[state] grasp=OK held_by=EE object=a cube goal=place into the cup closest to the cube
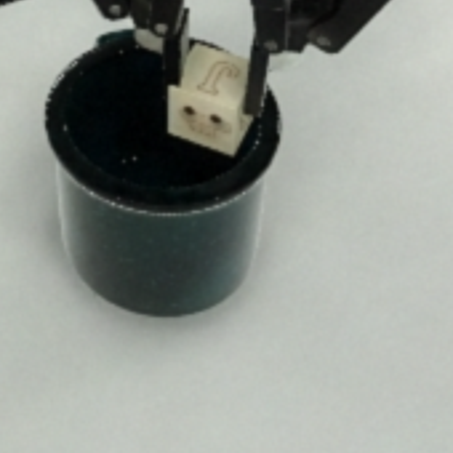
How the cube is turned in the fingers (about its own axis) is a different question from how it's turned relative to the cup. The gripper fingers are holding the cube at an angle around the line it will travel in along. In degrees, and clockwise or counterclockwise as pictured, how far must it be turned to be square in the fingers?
13 degrees, counterclockwise
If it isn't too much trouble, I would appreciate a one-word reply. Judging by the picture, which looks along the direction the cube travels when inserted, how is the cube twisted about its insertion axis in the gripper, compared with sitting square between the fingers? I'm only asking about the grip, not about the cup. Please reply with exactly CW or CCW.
CW
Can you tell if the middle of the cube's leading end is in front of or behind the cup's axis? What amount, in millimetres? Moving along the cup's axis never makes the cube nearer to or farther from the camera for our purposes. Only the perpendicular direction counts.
in front, 4 mm
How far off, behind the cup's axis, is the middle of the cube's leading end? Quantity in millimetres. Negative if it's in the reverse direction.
-4
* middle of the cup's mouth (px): [160, 111]
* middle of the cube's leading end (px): [212, 121]
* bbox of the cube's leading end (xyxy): [167, 89, 257, 157]
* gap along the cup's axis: 1 mm
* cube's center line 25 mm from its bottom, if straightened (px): [215, 81]
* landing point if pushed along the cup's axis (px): [212, 122]
